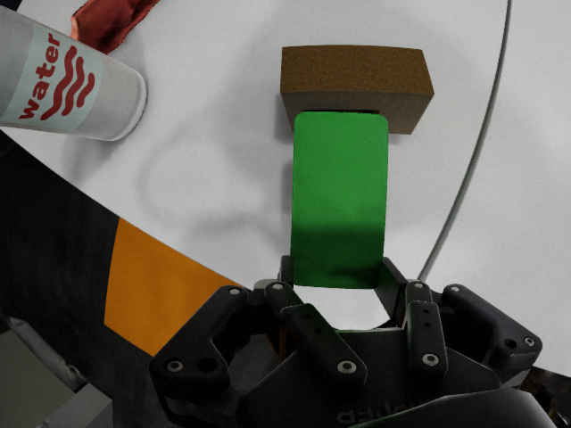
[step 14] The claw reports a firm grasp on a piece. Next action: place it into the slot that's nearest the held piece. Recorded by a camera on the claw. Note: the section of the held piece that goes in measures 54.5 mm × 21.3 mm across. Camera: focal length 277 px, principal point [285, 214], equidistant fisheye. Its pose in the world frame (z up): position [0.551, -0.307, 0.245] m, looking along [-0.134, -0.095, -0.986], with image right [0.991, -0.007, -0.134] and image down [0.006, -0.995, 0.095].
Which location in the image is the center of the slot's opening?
[340, 117]

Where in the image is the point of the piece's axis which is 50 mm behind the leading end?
[339, 198]

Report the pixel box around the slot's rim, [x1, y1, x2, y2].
[301, 110, 379, 125]

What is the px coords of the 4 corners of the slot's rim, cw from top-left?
[301, 110], [379, 110], [375, 125], [303, 125]

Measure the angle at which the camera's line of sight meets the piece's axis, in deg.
75°

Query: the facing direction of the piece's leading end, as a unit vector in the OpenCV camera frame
[0.03, -0.99, -0.10]

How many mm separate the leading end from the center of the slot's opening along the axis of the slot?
17.5 mm

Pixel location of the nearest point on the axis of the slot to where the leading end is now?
[341, 138]

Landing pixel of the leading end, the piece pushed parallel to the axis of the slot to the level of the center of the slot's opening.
[339, 93]

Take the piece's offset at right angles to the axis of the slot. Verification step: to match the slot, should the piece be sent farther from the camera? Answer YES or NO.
YES

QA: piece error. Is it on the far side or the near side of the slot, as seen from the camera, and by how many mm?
Near side, 30.9 mm

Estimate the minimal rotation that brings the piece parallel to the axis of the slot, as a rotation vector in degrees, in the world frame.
[-16, 1, 2]

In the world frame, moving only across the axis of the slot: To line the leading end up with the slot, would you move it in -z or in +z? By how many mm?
-z, 29.6 mm

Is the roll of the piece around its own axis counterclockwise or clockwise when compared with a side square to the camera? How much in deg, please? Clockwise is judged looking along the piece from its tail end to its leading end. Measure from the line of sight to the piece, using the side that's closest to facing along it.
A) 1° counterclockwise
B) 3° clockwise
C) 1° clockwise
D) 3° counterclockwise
B

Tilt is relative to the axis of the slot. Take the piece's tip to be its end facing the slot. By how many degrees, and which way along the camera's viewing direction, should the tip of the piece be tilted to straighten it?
16° away from the camera

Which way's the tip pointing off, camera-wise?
Toward the camera.

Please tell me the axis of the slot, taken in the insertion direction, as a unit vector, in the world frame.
[0.00, 0.96, -0.28]
